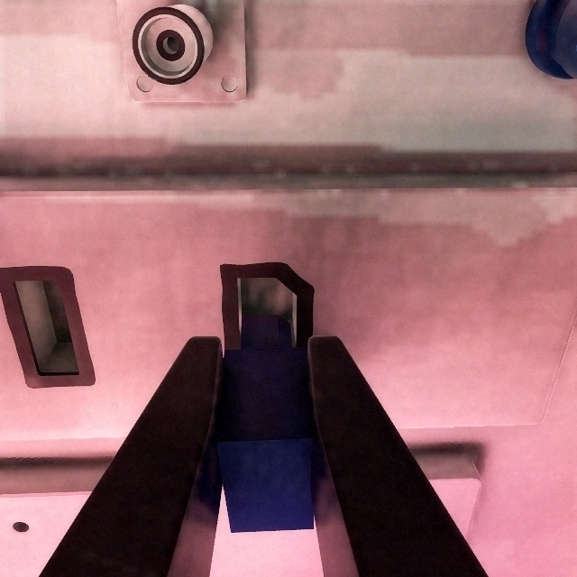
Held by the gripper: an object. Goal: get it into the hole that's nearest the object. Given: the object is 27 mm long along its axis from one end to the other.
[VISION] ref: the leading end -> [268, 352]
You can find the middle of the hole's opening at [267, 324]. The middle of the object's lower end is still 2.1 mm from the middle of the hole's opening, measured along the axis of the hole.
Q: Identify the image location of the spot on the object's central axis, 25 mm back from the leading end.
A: [268, 479]

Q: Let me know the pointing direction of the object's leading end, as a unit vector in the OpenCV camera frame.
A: [-0.04, -0.60, 0.80]

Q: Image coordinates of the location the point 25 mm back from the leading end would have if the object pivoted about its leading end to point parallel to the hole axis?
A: [271, 463]

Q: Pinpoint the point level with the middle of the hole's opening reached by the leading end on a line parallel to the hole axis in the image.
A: [267, 345]

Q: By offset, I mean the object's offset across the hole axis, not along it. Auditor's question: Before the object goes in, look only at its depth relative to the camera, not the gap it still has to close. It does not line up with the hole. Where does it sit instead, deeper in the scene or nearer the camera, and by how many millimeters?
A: Deeper in the scene, 4 mm

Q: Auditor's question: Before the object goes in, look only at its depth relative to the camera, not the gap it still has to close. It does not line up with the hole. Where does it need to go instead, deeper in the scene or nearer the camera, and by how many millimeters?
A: Nearer the camera, 4 mm

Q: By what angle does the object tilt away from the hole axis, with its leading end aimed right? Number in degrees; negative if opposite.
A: 0.9

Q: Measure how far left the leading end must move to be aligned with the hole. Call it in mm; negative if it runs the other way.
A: 0

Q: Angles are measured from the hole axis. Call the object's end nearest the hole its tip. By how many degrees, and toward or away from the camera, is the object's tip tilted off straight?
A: 7.5 degrees, toward the camera.

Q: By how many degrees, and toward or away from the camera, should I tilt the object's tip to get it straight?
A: 7.5 degrees, away from the camera.
